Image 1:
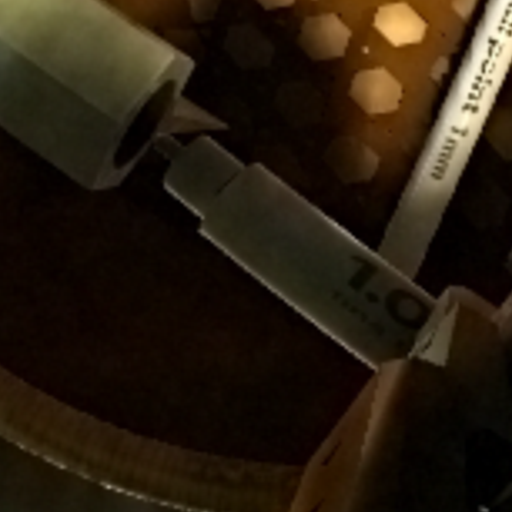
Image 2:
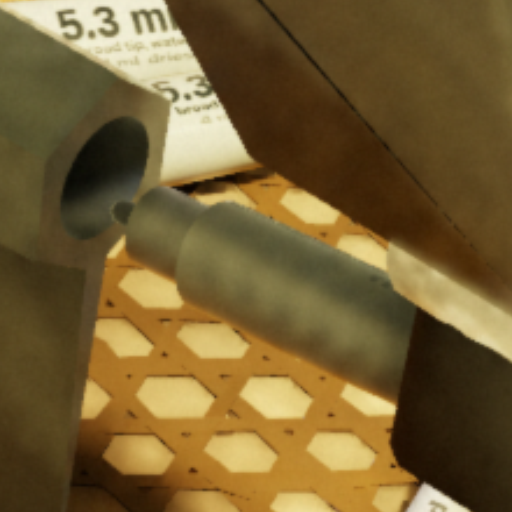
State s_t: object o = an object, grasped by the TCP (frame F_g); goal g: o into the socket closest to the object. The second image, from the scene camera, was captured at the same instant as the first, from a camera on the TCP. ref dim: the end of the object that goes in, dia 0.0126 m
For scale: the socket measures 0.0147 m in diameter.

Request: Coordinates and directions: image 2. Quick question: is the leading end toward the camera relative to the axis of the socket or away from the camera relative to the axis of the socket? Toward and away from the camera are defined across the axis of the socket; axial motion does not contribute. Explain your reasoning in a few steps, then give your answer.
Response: Image 2: leading end at x=114, y=207, socket at x=105, y=178
Image 1: leading end at x=157, y=137, socket at x=144, y=124
Let g be the gap along the axis, d the offset away from image 2's camera, and s the offset downward in image 2
s ≈ 2.3 mm
In image 2 it looks 2.1 mm out along the axis: 0.88 g + 0.47 d = 2.1
In image 1 it looks 0.4 mm across the axis (down is positive): -0.87 d + 0.49 s = 0.4
Solving: g = 1.9 mm, d = 0.8 mm
Answer: away
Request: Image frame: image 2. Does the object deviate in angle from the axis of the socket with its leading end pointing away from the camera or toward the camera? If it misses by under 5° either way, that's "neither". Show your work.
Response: If it were straight, the object would be seen about 63° from end-on
It's seen about 53° from end-on
Its back end leans 63 - 53 = 10° toward the camera, so its leading end points away from the camera
Answer: away
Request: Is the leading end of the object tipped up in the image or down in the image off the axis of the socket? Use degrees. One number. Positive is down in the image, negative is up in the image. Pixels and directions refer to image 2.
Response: +3
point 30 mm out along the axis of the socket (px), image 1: x=331, y=247
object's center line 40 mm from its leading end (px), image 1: x=385, y=325
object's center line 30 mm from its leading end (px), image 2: x=342, y=318
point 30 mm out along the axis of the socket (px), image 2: x=344, y=314
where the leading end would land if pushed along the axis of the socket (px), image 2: x=99, y=199
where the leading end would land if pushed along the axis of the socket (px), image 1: x=146, y=129
